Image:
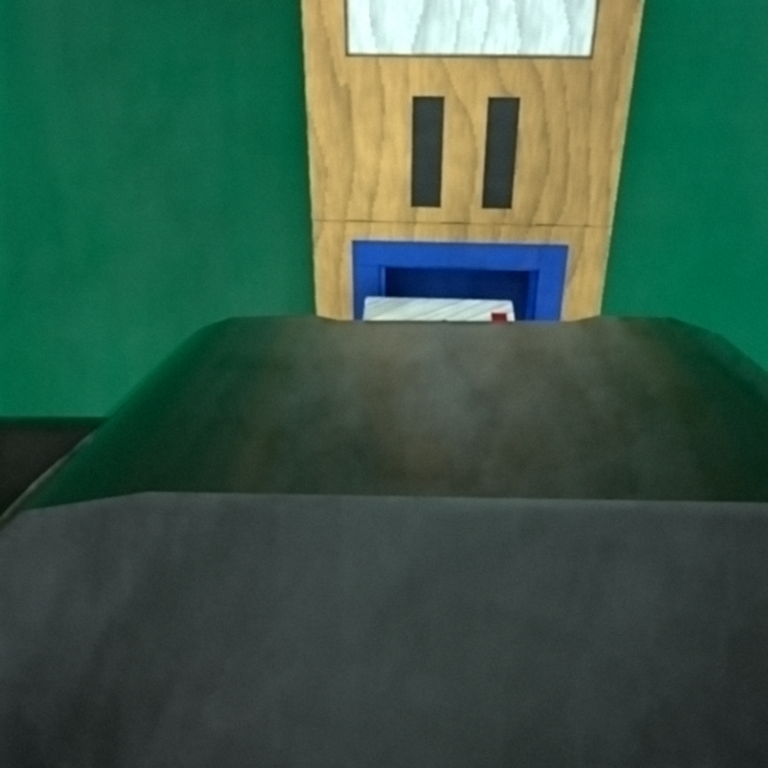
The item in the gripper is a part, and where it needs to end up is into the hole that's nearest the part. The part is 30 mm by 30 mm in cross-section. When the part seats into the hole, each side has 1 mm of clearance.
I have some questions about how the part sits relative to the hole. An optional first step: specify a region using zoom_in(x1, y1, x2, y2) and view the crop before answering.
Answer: zoom_in(280, 190, 610, 520)
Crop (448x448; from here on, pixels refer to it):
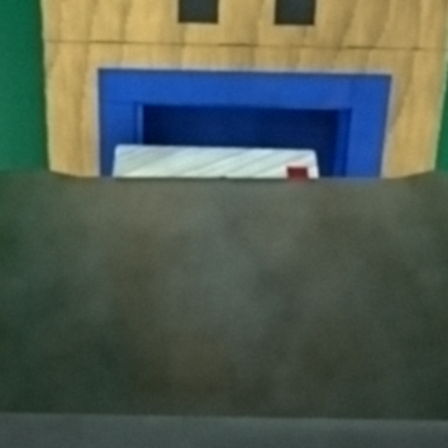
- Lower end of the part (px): [211, 227]
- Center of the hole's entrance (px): [238, 200]
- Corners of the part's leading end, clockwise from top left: [116, 143], [314, 149], [298, 304], [117, 298]
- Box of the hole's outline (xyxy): [135, 104, 349, 288]
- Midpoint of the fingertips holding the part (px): [211, 289]
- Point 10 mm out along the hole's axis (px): [238, 231]
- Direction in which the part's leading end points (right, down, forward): [0.05, -0.60, 0.80]
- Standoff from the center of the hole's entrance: 3 mm
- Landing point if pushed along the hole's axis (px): [211, 219]
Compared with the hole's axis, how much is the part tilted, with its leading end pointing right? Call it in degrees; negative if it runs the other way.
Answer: -1
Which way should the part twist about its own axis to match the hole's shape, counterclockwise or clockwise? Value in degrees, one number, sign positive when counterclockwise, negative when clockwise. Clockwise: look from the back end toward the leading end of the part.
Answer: 1
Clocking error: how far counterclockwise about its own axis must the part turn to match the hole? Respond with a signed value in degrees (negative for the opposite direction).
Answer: 1
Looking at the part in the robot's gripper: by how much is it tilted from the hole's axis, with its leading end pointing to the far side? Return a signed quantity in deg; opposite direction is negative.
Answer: -5
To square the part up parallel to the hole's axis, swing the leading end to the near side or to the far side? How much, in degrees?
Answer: Far side, 5 degrees
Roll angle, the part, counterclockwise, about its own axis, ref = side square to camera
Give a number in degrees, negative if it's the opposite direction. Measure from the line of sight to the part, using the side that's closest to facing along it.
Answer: -2
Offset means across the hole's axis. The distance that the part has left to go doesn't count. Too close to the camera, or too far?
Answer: Too far.
